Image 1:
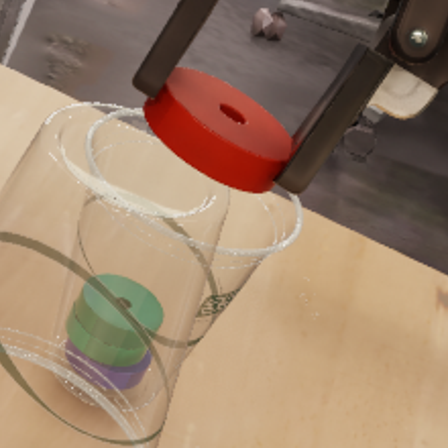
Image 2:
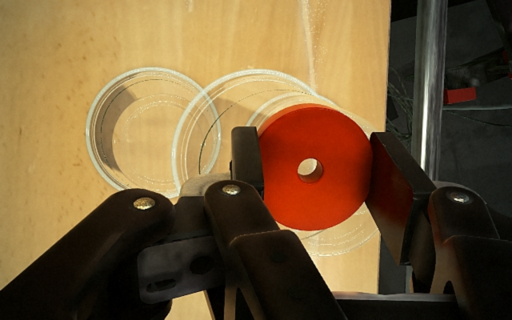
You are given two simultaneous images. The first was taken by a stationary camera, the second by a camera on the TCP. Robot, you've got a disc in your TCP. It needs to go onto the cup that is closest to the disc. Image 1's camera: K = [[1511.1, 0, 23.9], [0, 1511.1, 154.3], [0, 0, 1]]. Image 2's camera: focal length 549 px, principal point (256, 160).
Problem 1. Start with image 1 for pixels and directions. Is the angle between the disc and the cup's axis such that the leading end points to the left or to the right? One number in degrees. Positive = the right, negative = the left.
-8

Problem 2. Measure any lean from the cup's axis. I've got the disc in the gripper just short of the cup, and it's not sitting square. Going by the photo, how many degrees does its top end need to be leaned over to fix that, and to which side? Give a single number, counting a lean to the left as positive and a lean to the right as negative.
8°
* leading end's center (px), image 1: (207, 145)
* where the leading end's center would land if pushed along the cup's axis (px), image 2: (288, 157)
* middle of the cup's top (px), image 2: (327, 183)

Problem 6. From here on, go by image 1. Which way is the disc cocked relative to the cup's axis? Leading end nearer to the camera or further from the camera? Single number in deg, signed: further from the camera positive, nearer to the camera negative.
-8

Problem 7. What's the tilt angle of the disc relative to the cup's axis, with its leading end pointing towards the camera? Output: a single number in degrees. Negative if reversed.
8
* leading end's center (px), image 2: (306, 163)
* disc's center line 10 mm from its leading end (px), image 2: (312, 170)
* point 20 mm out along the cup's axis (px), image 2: (349, 191)
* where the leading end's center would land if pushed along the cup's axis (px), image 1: (177, 208)
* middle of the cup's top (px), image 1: (134, 168)

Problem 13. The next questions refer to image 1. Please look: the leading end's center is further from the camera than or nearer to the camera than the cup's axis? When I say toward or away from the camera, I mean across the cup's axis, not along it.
nearer

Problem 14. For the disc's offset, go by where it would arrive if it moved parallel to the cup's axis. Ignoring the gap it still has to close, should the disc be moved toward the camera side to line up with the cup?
No
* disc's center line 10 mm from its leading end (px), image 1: (230, 112)
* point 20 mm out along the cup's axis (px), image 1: (162, 104)
